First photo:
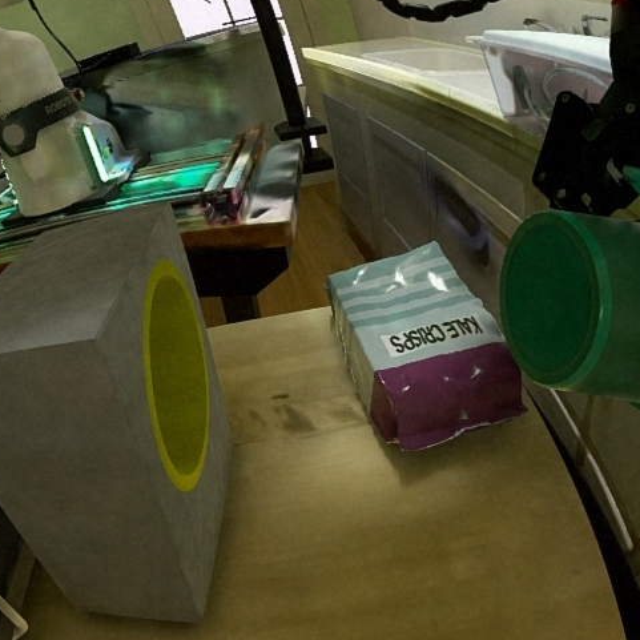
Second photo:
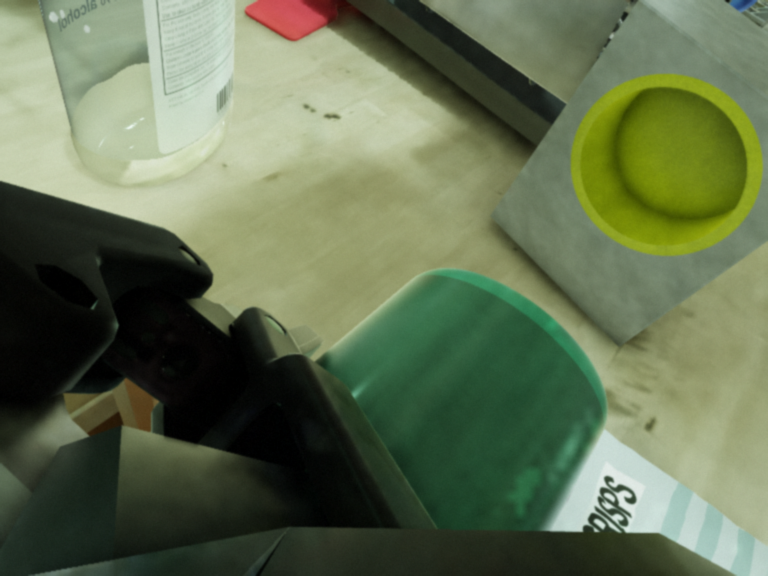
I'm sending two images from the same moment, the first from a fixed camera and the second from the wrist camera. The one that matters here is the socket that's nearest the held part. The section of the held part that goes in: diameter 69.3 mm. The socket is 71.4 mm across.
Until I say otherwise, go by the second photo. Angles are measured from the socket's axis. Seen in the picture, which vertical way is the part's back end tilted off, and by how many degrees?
Down, 15.3°
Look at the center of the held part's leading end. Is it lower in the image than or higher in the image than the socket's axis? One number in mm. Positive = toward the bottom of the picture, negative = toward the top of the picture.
2.4
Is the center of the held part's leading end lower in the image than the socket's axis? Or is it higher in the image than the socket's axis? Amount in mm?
Lower, 2.4 mm
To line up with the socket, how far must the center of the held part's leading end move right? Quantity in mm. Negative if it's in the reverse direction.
-21.5
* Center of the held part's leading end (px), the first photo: [544, 298]
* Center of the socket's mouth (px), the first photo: [183, 375]
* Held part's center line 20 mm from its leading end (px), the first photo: [576, 302]
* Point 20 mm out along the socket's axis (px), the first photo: [238, 369]
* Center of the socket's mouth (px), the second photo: [654, 170]
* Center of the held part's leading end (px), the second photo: [500, 353]
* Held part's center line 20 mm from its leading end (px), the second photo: [457, 406]
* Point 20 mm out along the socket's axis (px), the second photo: [633, 184]
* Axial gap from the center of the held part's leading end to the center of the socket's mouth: 141.9 mm
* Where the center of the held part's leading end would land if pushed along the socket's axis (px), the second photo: [702, 191]
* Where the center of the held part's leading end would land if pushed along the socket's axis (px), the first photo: [187, 328]
